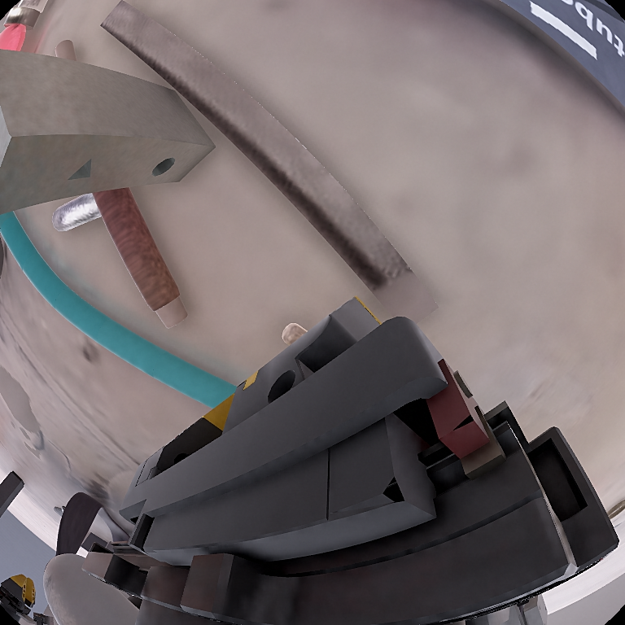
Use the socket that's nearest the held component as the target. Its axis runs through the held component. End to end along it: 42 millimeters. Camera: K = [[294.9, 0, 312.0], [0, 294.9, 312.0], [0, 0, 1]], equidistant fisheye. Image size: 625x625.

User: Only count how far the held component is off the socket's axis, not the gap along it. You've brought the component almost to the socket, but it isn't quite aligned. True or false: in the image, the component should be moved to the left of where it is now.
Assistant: True
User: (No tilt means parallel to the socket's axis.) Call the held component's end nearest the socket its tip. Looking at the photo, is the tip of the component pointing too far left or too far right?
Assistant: It's pointing too far left.
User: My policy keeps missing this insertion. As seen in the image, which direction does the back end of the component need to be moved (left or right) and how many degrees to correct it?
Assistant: Left, 17 degrees
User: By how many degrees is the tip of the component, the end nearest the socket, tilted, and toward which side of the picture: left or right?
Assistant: 17° to the left
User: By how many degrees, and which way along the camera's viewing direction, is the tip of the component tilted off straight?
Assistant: 16° toward the camera
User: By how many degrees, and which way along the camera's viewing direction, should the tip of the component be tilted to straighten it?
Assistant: 16° away from the camera
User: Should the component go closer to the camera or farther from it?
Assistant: Closer
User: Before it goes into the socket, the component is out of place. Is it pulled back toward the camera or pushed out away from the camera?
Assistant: Pushed out
